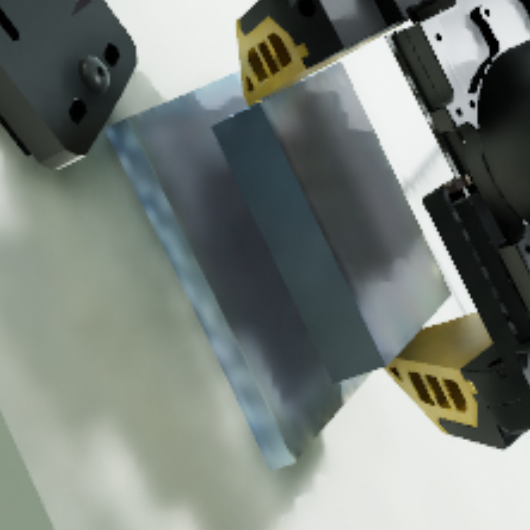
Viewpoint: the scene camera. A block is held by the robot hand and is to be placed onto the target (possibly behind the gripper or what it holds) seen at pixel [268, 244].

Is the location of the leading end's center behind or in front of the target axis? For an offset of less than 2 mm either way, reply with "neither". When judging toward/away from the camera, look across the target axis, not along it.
Behind
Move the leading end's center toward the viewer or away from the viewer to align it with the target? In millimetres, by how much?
Toward, 9.2 mm
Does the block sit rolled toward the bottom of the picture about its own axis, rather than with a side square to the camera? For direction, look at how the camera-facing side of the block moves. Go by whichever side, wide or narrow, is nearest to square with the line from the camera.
Yes
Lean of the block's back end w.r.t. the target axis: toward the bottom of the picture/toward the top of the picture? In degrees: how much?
Down, 1.0°
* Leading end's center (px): (313, 222)
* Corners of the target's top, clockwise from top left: (124, 115), (246, 66), (389, 354), (295, 465)
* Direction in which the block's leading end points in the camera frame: [-0.74, 0.39, 0.55]
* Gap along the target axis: 14.6 mm
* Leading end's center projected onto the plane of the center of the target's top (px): (277, 237)
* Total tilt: 4.1°
